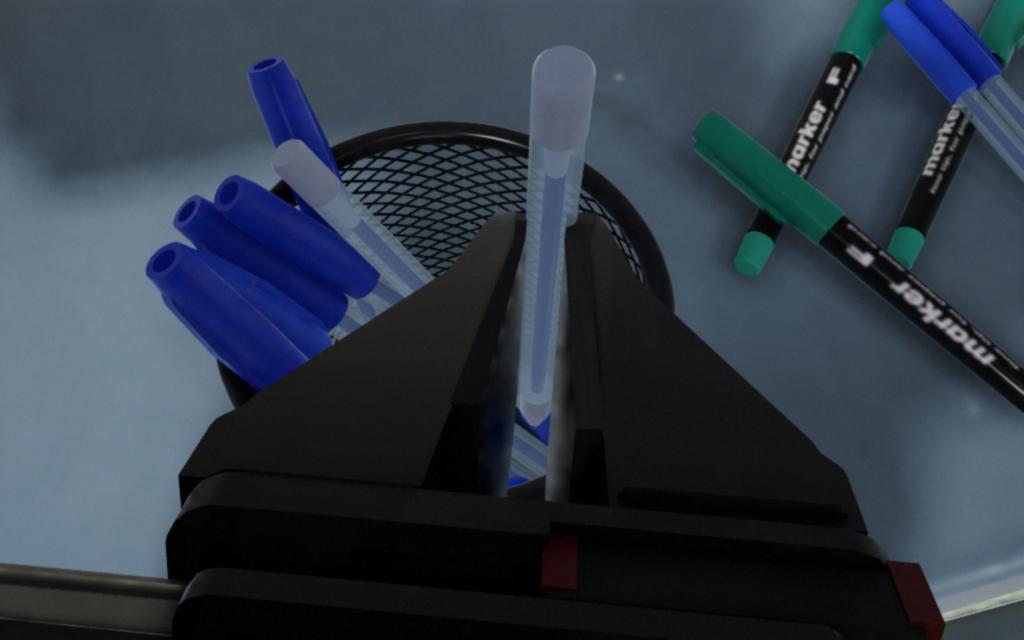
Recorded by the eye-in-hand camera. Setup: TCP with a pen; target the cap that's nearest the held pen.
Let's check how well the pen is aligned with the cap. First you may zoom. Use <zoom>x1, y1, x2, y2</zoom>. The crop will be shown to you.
<zoom>410, 300, 650, 540</zoom>
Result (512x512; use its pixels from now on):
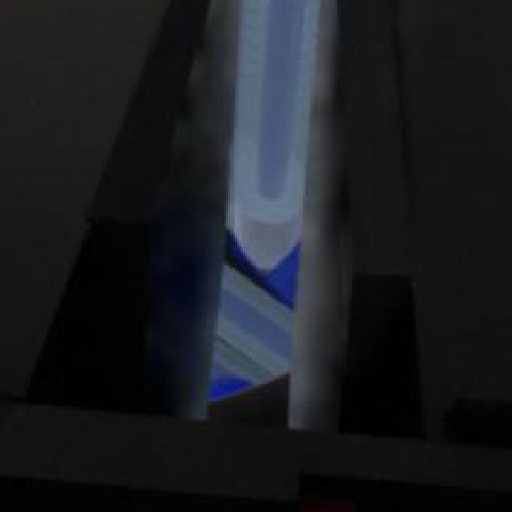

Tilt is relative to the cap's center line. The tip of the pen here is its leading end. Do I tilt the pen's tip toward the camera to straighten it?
Yes.

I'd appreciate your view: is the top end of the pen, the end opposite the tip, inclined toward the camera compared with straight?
Yes

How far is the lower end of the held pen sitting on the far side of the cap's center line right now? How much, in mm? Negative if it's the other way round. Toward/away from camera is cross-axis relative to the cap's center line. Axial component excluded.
7.4

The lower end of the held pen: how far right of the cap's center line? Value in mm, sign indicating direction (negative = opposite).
1.4

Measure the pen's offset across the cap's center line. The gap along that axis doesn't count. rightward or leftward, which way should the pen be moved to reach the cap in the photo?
leftward

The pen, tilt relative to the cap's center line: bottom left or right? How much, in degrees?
1 degree right

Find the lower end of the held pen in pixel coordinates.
[263, 274]

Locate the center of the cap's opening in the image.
[230, 415]

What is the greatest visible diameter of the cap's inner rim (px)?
70

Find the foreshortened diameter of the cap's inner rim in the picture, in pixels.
65

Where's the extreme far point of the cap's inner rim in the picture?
[234, 383]

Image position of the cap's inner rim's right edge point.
[264, 421]

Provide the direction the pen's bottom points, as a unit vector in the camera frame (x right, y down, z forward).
[-0.01, 0.42, 0.91]

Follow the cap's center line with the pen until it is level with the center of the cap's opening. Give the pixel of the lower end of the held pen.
[251, 354]

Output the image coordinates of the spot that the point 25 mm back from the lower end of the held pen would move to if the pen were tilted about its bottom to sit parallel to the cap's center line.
[280, 164]
